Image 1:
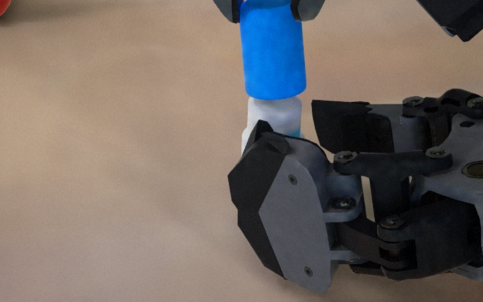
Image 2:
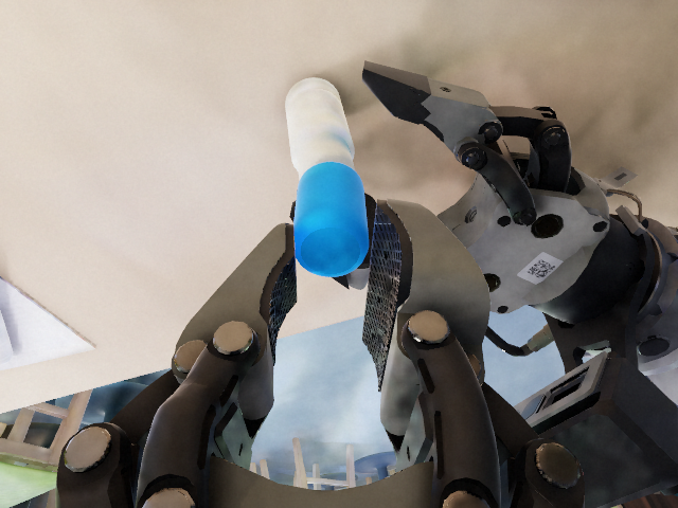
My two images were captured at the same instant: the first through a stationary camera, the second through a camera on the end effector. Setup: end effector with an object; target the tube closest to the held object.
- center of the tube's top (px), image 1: (275, 100)
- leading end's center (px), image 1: (276, 88)
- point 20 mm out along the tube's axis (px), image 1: (277, 57)
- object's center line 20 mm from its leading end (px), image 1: (272, 40)
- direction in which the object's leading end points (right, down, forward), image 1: [0.09, 0.90, 0.42]
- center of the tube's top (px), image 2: (328, 181)
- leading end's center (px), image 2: (330, 191)
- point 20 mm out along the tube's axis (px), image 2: (335, 216)
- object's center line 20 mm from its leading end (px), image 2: (330, 222)
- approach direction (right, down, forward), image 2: [-0.14, -0.73, 0.67]
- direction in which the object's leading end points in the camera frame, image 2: [-0.01, -0.63, 0.78]
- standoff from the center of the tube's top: 6 mm
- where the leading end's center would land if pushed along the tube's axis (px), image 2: (328, 181)
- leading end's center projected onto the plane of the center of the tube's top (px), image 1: (275, 101)
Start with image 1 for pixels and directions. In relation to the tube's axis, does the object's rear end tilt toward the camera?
no
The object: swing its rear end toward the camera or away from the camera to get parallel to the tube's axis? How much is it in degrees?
9° toward
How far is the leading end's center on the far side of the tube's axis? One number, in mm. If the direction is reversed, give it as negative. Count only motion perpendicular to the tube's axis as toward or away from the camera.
0
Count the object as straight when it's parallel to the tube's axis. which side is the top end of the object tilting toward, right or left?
left
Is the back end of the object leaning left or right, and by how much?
Left, 7°
